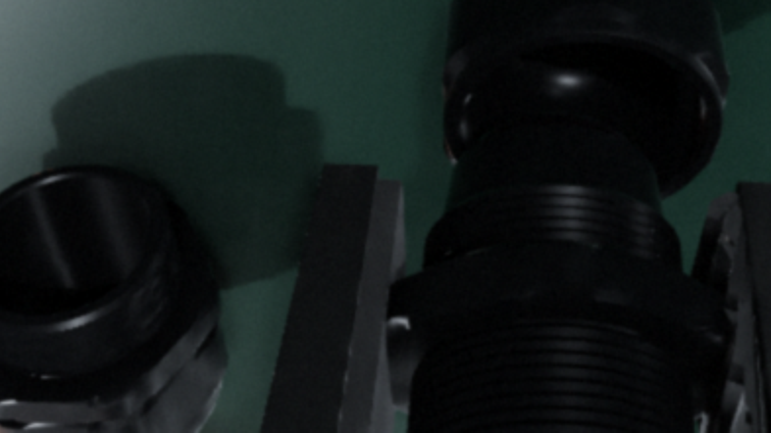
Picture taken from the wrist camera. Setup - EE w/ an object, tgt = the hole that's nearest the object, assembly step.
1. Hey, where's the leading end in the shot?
(553, 155)
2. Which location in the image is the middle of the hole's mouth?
(583, 132)
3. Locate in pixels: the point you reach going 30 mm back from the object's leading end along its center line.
(551, 367)
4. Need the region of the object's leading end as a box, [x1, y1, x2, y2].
[470, 106, 637, 200]
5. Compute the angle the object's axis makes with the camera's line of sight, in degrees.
56 deg
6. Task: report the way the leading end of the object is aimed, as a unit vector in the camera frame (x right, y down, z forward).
[0.00, -0.75, 0.66]
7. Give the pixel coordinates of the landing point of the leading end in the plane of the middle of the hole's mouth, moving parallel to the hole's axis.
(553, 140)
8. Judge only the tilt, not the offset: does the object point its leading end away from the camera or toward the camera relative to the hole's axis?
Toward
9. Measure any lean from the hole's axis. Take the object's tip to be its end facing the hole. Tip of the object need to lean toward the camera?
No
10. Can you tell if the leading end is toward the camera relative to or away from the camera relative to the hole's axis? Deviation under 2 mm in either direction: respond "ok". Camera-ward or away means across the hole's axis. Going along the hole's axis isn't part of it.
ok
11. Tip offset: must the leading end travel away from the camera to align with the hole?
No
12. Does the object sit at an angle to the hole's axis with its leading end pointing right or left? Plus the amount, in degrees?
Right, 1 deg
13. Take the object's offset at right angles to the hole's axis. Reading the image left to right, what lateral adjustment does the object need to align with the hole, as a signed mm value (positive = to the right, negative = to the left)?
+4 mm
